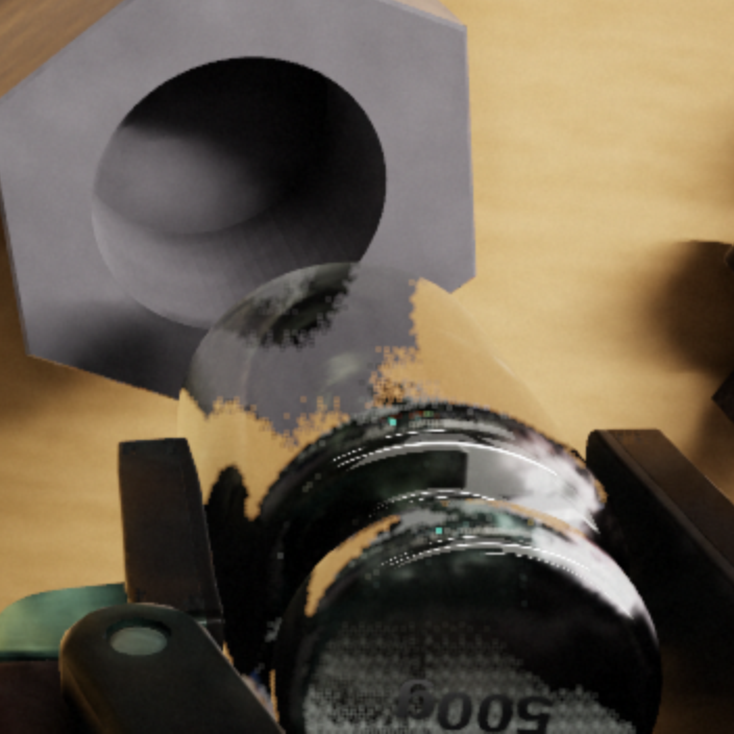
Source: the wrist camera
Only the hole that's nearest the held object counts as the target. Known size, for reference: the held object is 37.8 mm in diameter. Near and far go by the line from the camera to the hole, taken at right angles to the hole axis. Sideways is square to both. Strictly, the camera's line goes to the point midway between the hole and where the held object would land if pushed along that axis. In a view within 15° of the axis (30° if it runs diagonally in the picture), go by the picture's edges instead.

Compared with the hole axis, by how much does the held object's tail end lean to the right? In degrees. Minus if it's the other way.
-0.5
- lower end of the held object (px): [339, 413]
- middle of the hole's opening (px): [239, 198]
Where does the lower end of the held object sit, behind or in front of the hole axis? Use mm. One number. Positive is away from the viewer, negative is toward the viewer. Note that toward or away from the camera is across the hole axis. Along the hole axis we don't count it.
15.0
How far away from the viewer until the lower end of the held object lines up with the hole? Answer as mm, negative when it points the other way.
-15.0
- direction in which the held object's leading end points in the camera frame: [0.01, -0.29, 0.96]
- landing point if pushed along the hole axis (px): [279, 291]
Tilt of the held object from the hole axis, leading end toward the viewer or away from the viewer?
away
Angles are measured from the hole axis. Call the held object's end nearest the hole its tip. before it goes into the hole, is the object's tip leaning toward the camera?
no
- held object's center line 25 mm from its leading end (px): [384, 511]
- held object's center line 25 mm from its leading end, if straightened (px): [401, 540]
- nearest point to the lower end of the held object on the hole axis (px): [295, 310]
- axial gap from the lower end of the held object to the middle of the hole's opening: 31.1 mm
